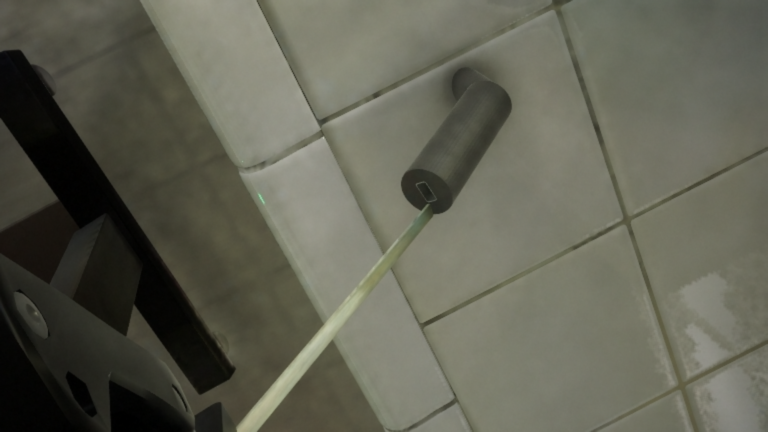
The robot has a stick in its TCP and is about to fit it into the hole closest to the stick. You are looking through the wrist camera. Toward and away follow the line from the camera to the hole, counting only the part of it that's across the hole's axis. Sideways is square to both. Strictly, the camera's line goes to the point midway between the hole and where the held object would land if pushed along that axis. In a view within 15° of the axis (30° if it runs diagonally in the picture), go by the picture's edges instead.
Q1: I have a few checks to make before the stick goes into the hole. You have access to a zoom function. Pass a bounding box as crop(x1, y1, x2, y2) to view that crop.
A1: crop(370, 160, 480, 270)
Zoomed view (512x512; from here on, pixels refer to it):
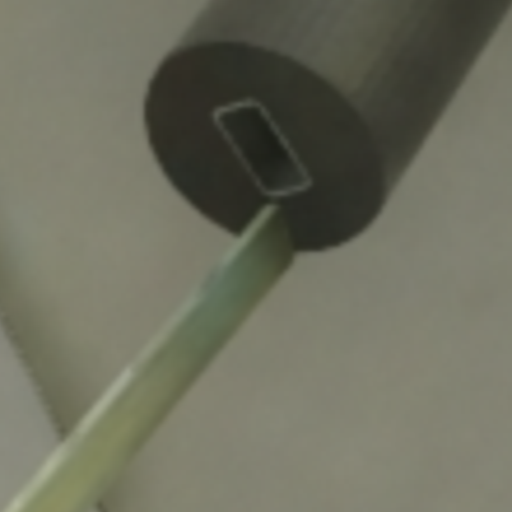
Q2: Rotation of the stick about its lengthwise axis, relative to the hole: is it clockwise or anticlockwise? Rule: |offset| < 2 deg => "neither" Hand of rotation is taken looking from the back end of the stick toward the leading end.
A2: Clockwise
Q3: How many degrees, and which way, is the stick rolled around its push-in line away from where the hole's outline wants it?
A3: 14° clockwise.
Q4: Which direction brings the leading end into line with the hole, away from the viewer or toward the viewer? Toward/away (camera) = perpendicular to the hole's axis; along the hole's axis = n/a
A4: Toward
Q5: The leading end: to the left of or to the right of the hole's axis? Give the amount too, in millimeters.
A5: Right, 5 mm
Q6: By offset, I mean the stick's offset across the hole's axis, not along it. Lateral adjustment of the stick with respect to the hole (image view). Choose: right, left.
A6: Left
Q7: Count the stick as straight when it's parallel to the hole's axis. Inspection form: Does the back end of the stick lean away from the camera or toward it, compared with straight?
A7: The back end leans 13° toward the camera.
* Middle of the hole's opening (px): (262, 148)
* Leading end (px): (280, 232)
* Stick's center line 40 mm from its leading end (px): (63, 492)
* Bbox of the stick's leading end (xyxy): [265, 202, 296, 261]
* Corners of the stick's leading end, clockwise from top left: (265, 203), (280, 202), (296, 260), (281, 261)
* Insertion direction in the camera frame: [0.45, -0.61, 0.65]
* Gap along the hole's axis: 1 mm
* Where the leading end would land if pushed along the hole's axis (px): (288, 221)
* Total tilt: 13 deg
